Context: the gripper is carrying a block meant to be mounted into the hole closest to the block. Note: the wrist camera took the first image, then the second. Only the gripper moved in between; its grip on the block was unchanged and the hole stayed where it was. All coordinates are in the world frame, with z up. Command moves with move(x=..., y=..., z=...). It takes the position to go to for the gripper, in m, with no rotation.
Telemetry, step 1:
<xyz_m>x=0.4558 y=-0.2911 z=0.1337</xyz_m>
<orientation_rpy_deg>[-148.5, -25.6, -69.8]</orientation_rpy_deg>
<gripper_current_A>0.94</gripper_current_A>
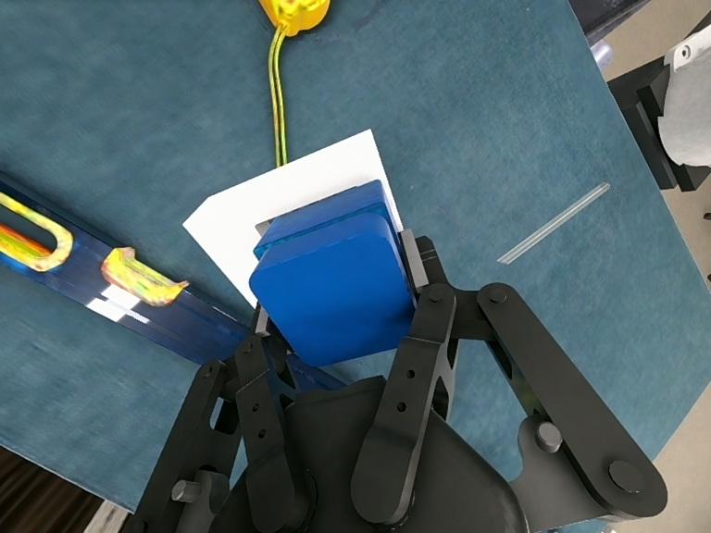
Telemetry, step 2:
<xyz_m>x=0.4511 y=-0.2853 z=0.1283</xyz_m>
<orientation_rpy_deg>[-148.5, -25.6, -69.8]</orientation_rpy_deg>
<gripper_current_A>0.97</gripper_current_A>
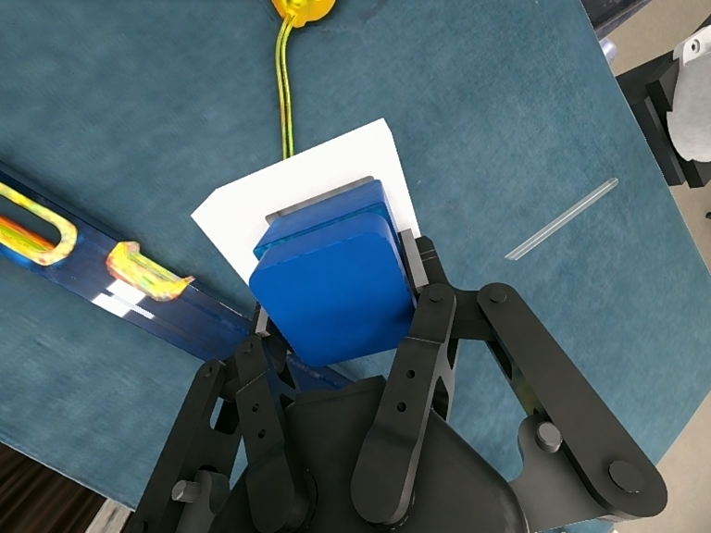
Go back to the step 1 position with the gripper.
move(x=0.4558, y=-0.2911, z=0.1337)

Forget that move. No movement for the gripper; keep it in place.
move(x=0.4511, y=-0.2853, z=0.1283)
